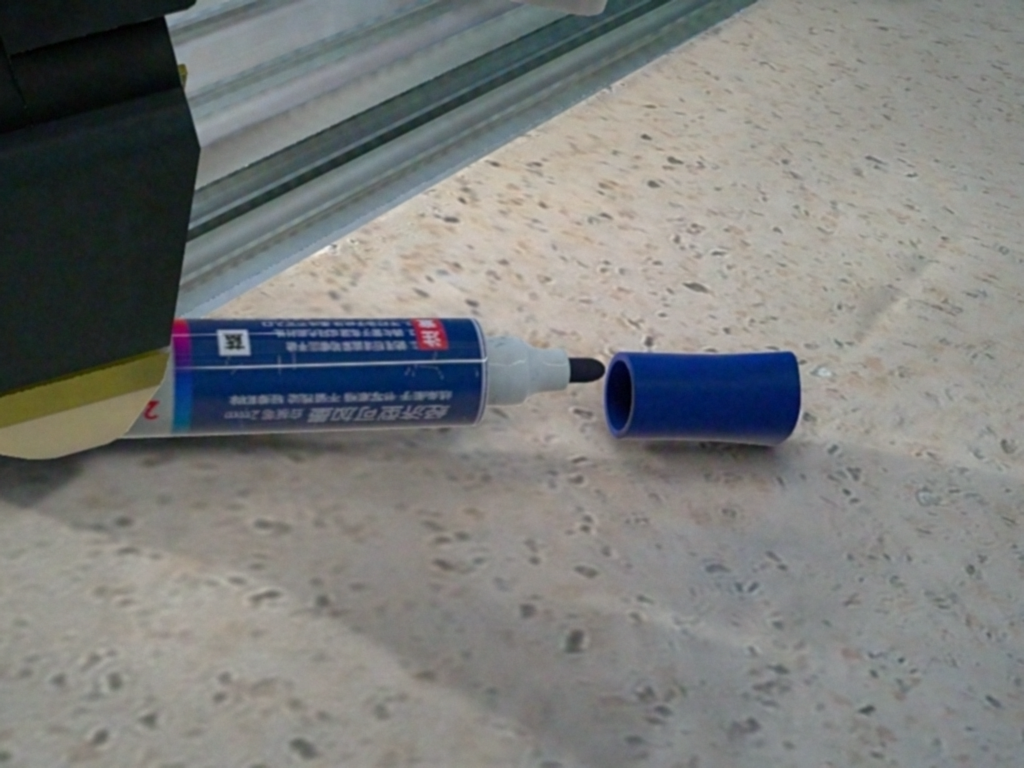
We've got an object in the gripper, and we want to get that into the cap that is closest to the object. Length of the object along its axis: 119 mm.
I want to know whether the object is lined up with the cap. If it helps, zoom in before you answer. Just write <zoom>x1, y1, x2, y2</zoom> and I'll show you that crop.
<zoom>420, 240, 730, 550</zoom>
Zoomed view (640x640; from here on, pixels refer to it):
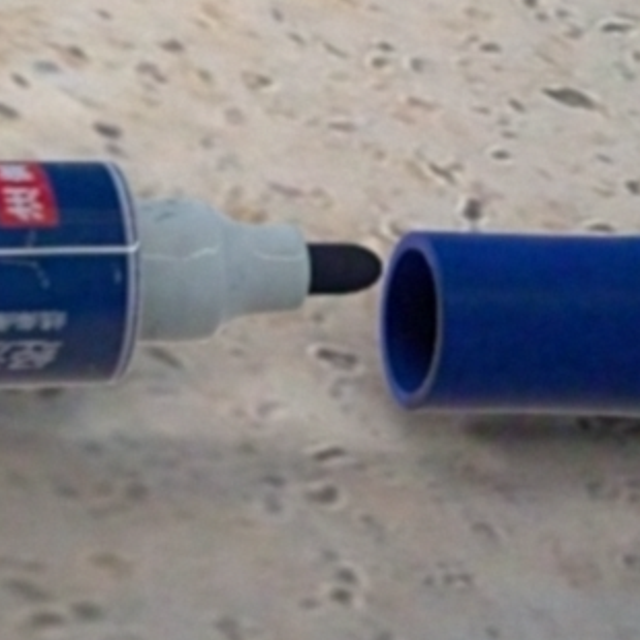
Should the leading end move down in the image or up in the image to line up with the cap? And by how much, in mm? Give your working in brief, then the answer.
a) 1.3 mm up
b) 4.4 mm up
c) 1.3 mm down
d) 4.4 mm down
Leading end at (382, 268), cap at (410, 320)
Gap along the axis ≈ 3.6 mm
Pushed straight in, it lands at (422, 269)
Its miss has a component of 51.9 px up in the image
Scale that way ≈ 11.74 px/mm
Offset = 51.9 / 11.74 = 4.4 mm
=> d
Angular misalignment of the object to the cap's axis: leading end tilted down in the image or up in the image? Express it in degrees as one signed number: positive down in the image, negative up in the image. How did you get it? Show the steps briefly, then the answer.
Leading end at (382, 268)
20 mm back along its center line: (155, 271)
If it were straight, that would be at (156, 261)
The difference has a component of 10.2 px down in the image
At about 12.06 px/mm, that's 10.2 / 12.06 = 0.8 mm
Its tail end leans asin(0.8 / 20) = 2° that way, so its leading end points up in the image
=> -2
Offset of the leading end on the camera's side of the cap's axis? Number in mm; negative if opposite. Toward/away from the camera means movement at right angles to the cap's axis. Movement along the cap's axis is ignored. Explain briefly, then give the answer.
Leading end at (382, 268), cap at (410, 320)
Gap along the axis ≈ 3.6 mm
Pushed straight in, it lands at (422, 269)
Its miss has a component of 10.5 px toward the camera
Scale that way ≈ 4.28 px/mm
Offset = 10.5 / 4.28 = 2.5 mm
=> 2.5
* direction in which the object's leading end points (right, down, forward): [0.96, -0.02, 0.29]
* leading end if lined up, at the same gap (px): (371, 319)
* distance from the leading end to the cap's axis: 5.1 mm
